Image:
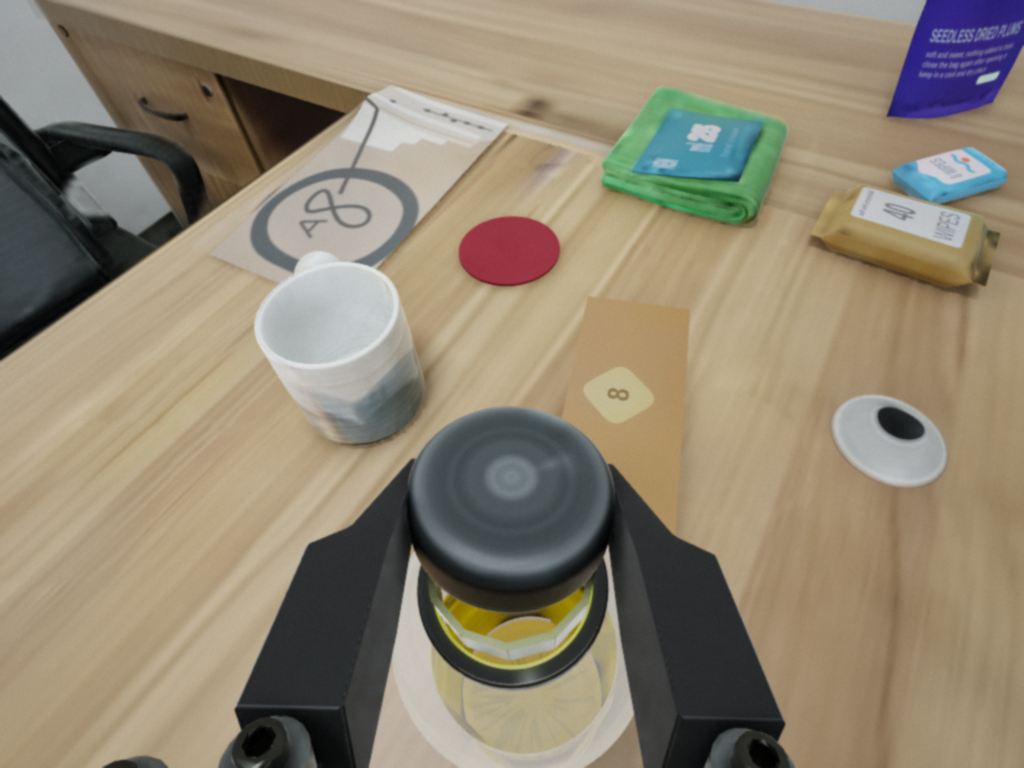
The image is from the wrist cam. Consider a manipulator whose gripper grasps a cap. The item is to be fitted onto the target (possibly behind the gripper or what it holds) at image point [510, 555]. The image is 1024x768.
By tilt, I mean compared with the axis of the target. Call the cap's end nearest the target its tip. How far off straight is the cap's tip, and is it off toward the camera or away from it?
7°, toward the camera
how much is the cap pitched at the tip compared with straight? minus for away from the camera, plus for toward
+7°
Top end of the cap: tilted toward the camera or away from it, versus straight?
Away
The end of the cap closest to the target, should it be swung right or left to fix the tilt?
It should be swung right.
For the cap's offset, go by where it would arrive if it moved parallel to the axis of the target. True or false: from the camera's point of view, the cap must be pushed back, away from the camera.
False
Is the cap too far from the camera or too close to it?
Too far from the camera, by 7.5 mm.
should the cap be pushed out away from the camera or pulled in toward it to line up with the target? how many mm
pulled in toward the camera, 7.5 mm
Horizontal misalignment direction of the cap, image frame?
right
